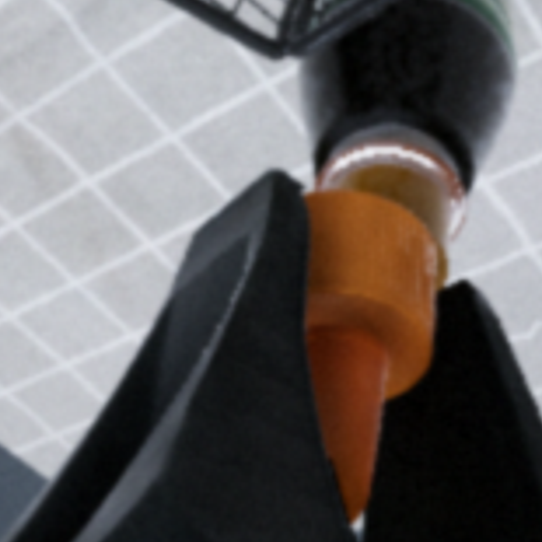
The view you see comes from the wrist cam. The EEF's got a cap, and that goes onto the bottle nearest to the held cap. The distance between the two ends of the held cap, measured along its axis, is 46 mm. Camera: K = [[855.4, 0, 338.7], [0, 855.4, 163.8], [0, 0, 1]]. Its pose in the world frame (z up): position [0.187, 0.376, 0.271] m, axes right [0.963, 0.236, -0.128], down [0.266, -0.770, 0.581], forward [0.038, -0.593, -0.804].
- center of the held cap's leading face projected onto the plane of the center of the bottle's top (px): [350, 209]
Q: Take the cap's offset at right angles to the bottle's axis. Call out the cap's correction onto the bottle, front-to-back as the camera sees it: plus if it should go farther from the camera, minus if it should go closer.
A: +13 mm
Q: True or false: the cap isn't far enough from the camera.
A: True
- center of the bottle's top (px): [381, 266]
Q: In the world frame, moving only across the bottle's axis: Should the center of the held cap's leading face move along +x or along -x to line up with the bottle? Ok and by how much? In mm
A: +x, 9 mm
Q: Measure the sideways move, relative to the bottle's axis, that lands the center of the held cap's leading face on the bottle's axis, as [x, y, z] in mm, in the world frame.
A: [8.8, -11.4, 0.0]
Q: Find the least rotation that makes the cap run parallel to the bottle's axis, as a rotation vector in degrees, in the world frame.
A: [-5, -5, 0]
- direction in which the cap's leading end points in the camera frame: [0.06, -0.67, 0.74]
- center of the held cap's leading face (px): [341, 256]
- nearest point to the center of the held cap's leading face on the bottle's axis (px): [374, 315]
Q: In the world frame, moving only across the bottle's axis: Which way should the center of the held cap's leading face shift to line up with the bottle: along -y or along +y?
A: -y
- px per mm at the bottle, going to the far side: 3.9
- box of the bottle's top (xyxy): [315, 214, 448, 314]
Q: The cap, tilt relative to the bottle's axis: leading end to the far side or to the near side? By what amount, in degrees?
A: near side, 6°
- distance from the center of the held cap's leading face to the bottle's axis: 14 mm
